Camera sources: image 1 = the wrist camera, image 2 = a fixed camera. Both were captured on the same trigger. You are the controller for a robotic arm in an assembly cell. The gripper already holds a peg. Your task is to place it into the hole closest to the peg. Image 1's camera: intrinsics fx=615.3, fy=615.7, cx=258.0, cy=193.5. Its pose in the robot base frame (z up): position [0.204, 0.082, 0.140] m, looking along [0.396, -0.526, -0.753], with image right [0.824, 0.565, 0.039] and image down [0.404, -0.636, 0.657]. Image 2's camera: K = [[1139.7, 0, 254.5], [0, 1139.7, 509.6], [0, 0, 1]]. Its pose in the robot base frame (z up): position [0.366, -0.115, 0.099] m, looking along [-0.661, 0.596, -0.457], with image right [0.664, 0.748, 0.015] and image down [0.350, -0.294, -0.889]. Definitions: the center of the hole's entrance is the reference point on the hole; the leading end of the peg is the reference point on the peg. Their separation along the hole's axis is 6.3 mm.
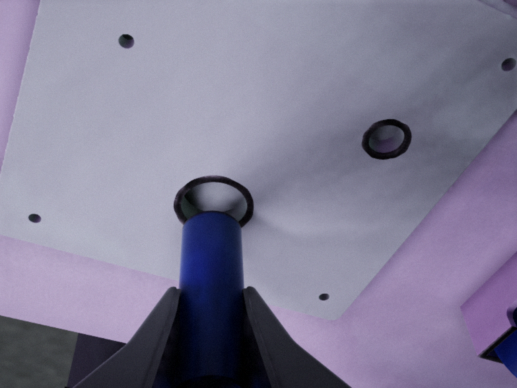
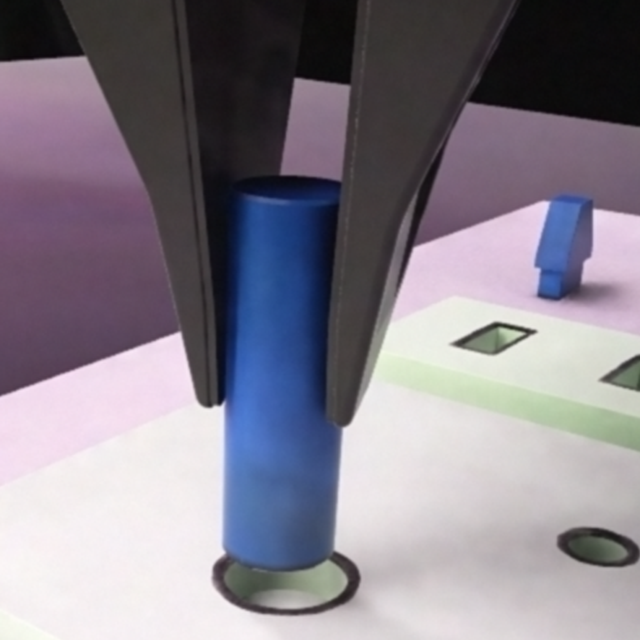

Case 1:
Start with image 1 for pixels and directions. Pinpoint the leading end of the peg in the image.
(211, 231)

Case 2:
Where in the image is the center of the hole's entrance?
(214, 207)

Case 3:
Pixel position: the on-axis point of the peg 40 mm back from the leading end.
(211, 358)

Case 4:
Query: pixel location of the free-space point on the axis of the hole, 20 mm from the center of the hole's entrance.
(212, 261)

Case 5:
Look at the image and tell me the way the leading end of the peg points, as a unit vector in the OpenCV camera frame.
[-0.05, -0.65, 0.76]

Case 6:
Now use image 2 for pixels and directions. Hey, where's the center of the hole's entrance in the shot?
(285, 575)

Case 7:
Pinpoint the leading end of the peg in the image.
(278, 546)

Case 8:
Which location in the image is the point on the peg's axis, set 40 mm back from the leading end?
(290, 267)

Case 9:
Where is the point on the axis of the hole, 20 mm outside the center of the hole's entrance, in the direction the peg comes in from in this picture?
(289, 451)

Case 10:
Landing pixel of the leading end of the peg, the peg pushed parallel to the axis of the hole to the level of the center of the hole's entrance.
(276, 585)

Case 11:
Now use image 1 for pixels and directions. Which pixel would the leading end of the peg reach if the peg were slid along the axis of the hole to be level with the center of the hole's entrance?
(212, 215)

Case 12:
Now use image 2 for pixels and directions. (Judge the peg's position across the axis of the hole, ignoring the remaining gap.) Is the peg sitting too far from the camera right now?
No

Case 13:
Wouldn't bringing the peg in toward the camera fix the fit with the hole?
No

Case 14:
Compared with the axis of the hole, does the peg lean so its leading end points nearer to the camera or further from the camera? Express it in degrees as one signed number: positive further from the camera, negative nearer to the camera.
0

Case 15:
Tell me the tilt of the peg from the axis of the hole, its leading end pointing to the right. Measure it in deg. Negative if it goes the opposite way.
-1

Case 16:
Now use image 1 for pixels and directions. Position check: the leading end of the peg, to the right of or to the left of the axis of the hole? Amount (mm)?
Left, 0.5 mm
